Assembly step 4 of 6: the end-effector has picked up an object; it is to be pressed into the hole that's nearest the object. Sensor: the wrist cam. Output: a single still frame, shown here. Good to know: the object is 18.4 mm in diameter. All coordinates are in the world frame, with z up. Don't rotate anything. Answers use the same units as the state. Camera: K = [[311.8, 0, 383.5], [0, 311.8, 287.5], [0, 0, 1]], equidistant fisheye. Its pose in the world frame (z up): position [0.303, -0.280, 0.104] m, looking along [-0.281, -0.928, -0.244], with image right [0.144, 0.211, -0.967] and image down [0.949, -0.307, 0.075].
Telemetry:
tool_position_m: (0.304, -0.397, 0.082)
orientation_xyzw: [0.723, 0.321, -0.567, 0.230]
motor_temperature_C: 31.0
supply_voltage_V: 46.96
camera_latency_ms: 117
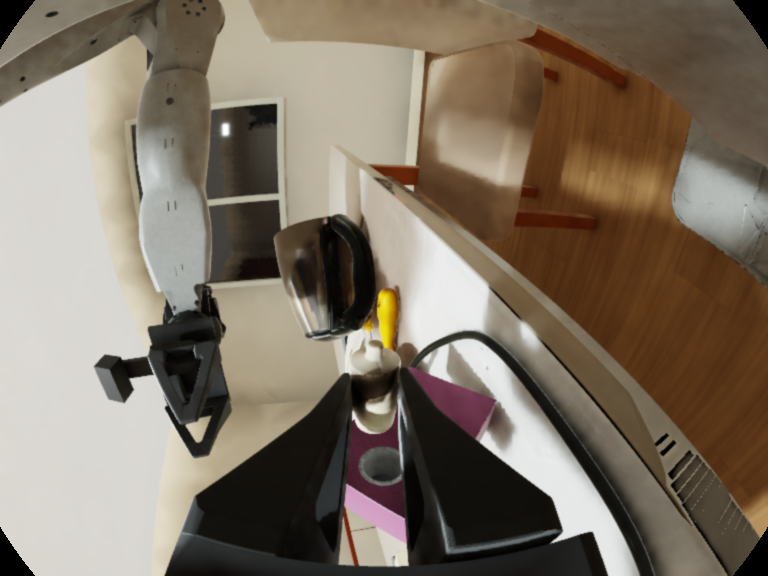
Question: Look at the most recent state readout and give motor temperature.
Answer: 31.0 C

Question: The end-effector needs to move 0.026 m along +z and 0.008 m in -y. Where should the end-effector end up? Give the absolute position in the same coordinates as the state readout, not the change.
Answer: (0.304, -0.405, 0.108)
